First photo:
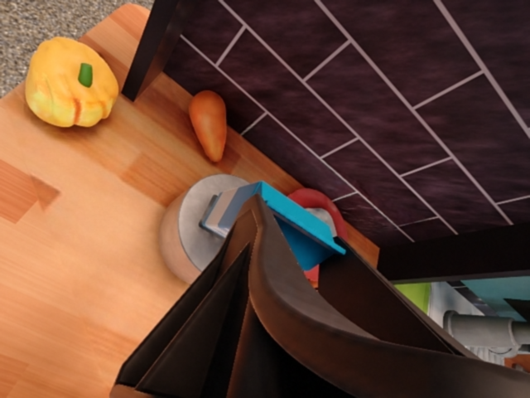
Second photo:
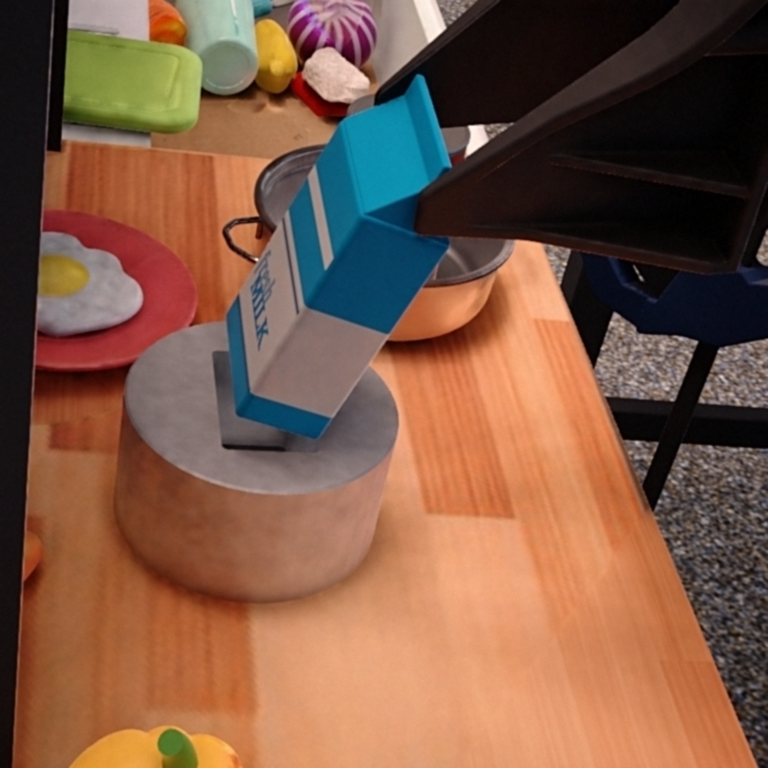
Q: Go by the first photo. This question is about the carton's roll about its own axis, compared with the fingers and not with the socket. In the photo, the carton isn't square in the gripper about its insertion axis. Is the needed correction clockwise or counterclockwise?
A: Counterclockwise
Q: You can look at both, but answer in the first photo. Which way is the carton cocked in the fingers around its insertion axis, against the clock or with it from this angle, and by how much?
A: With the clock, 5°
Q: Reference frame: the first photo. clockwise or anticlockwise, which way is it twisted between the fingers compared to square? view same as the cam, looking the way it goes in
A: clockwise
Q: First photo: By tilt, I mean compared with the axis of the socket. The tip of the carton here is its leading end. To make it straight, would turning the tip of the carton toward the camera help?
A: Yes
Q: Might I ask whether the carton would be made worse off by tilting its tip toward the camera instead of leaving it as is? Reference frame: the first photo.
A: No
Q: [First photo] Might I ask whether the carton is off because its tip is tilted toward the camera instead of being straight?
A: No
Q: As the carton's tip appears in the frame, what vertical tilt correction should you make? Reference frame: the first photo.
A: Tip tilted down
